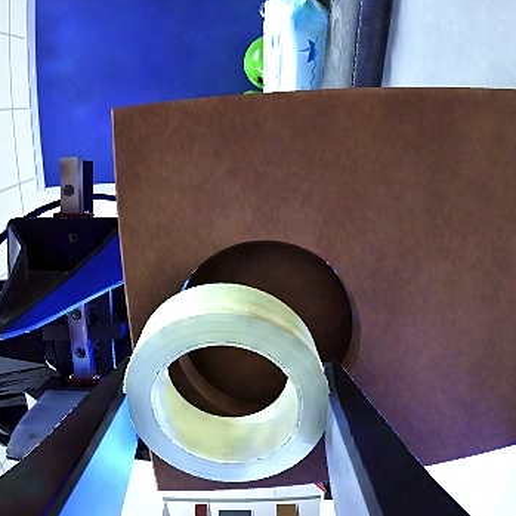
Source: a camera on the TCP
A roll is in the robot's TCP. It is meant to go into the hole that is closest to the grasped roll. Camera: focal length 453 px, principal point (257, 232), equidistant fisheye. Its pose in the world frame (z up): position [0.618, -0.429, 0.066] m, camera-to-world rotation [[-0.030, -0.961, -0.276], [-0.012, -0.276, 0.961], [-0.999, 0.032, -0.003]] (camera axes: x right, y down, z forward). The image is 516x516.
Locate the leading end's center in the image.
(227, 367)

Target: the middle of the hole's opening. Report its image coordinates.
(267, 335)

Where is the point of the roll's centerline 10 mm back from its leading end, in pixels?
(225, 389)

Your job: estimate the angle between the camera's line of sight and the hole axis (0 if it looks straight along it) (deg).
16.1°

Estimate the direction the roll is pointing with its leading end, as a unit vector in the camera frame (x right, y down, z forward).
[-0.02, -0.23, 0.97]

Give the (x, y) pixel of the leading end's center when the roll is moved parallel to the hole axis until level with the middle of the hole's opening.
(228, 361)

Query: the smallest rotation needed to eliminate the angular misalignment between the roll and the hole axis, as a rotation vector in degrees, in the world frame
[0, 0, 10]

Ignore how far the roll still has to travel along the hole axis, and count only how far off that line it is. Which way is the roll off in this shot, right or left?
It's off to the left.

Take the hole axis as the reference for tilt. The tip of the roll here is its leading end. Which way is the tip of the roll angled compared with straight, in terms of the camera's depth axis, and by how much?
Toward the camera, 10.1°

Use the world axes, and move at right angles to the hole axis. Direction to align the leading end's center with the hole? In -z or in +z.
-z

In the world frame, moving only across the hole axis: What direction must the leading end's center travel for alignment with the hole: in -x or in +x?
+x

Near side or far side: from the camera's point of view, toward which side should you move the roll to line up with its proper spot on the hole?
Near side

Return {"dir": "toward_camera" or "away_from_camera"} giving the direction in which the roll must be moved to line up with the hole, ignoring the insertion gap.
{"dir": "toward_camera"}

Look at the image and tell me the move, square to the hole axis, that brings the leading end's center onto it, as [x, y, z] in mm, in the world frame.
[6.6, 1.6, -10.1]

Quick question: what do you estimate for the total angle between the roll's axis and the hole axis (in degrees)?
10.2°

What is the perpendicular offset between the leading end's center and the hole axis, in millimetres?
12.2 mm
